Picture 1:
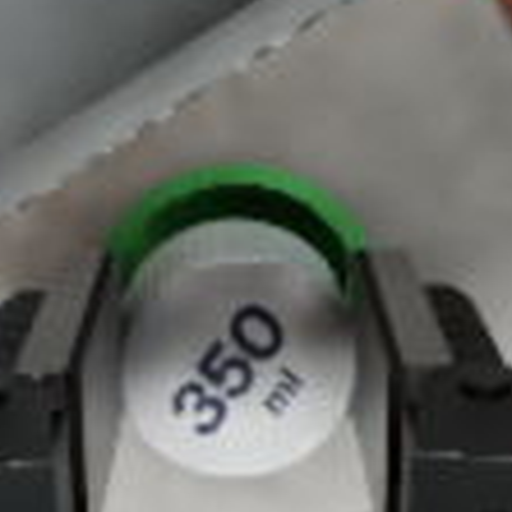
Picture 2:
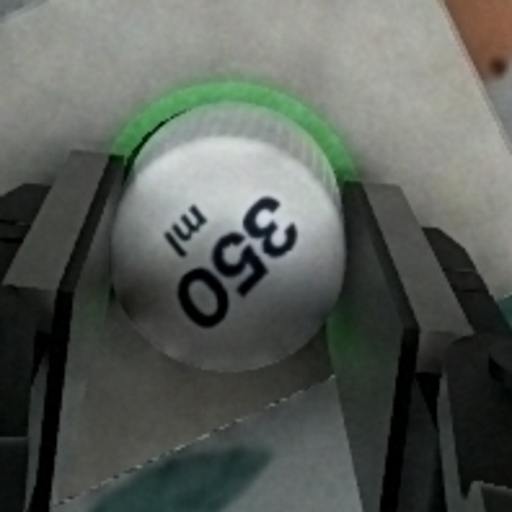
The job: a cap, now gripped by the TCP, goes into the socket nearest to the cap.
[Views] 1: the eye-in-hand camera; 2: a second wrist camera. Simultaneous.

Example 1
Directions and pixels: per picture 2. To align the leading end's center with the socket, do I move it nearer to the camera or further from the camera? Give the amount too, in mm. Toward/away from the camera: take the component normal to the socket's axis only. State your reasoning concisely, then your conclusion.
Picture 2: leading end at (232, 207), socket at (227, 218)
Picture 1: leading end at (233, 324), socket at (235, 299)
Let g be the gap along the axis, d the offset away from picture 2's camera, and s the offset to the right in picture 2
s ≈ 0.5 mm
In picture 2 it looks -1.5 mm out along the axis: 0.38 g + 0.93 d = -1.5
In picture 1 it looks 3.2 mm out along the axis: 0.42 g - 0.91 d - 0.04 s = 3.2
Solving: g = 2.2 mm, d = -2.5 mm
Final answer: Further, 2.5 mm

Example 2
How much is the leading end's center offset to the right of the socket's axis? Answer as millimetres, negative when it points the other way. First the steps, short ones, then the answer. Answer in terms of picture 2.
Leading end at (232, 207), socket at (227, 218)
Gap along the axis ≈ 2.3 mm
Pushed straight in, it lands at (232, 201)
Its miss has a component of 3.3 px to the right
Scale that way ≈ 7.15 px/mm
Offset = 3.3 / 7.15 = 0.5 mm
Final answer: 0.5

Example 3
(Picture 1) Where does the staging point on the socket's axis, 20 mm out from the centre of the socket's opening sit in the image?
(242, 370)

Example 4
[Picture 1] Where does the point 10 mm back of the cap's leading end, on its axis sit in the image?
(237, 357)

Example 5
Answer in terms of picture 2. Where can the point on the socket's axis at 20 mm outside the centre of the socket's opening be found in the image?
(221, 287)

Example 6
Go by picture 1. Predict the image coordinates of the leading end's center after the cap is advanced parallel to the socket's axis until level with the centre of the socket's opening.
(232, 317)

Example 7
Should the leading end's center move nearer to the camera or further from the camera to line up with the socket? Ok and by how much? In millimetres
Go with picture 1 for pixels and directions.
Nearer, 2.5 mm
